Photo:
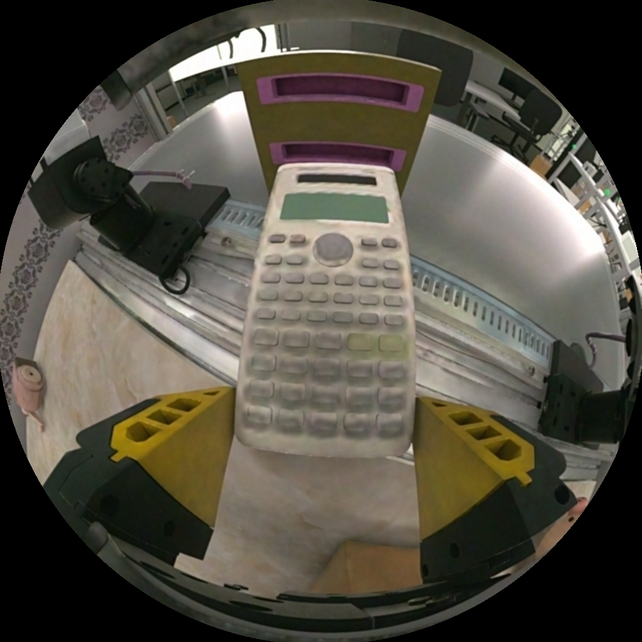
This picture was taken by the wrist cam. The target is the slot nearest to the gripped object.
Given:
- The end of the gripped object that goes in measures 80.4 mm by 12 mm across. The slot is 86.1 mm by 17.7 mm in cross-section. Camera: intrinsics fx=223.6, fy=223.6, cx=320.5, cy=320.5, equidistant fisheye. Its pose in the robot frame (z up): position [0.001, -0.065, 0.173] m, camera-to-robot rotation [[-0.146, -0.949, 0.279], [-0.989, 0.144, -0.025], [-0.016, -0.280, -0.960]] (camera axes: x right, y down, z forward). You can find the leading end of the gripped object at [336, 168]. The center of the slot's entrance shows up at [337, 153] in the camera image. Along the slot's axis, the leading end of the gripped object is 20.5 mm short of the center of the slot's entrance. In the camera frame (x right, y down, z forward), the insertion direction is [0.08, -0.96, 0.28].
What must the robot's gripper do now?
It's lined up and straight, so slide it straight in.
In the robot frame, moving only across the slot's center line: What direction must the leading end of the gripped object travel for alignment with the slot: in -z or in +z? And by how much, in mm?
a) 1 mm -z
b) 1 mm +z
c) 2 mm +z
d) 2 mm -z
c
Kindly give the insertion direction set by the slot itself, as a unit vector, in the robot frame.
[0.98, -0.22, 0.00]
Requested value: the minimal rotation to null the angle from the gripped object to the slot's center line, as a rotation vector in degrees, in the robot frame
[0, 0, -1]
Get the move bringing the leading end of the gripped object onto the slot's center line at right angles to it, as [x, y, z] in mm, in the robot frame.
[-0.1, -0.3, 1.6]
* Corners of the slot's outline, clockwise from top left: [280, 144], [394, 150], [390, 168], [283, 161]
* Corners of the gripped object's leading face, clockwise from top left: [283, 163], [389, 166], [386, 179], [285, 175]
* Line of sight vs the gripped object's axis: 35 deg
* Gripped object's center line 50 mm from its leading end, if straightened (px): [333, 216]
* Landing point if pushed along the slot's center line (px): [337, 154]
